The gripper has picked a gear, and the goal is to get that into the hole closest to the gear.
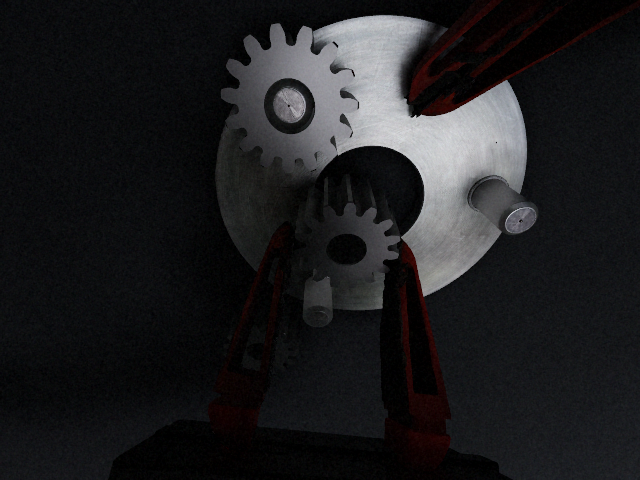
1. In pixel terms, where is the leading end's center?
(343, 216)

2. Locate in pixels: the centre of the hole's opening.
(367, 203)

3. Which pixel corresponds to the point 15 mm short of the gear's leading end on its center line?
(345, 235)

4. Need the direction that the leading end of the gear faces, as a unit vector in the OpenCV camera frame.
[0.03, -0.58, 0.81]

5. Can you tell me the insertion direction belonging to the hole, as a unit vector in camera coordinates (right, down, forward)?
[0.01, -0.53, 0.85]

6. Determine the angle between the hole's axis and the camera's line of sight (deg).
26

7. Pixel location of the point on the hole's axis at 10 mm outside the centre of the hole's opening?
(370, 212)

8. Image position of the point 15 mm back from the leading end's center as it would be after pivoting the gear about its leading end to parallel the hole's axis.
(346, 233)

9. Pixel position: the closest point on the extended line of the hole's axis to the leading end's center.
(368, 205)

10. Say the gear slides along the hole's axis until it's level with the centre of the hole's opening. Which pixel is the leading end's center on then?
(343, 214)

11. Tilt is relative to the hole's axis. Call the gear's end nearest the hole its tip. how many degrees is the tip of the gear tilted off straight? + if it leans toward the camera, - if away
+3°

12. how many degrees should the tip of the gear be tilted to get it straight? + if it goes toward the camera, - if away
-3°

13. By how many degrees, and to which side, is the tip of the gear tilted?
2° to the right

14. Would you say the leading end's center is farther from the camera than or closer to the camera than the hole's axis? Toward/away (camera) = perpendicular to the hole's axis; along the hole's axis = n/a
farther

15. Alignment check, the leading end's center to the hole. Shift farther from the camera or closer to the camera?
closer

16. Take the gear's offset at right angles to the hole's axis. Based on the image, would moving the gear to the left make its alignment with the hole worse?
Yes
